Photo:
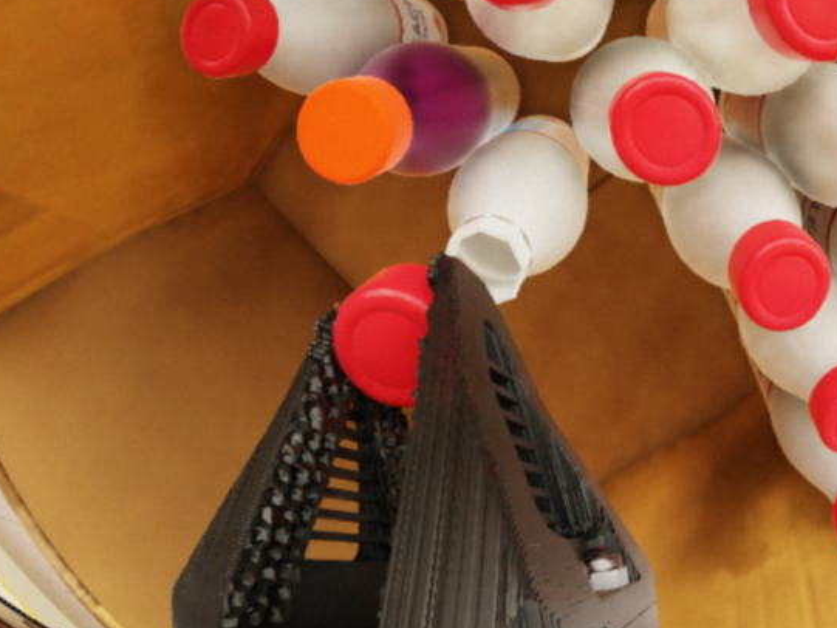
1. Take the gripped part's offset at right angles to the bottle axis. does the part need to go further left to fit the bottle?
no

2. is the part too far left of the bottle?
yes

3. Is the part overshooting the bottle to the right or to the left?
left

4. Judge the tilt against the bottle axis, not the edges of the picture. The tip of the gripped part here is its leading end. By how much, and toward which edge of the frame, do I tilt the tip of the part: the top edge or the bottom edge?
4° toward the top edge

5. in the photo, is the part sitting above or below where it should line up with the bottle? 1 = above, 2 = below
2
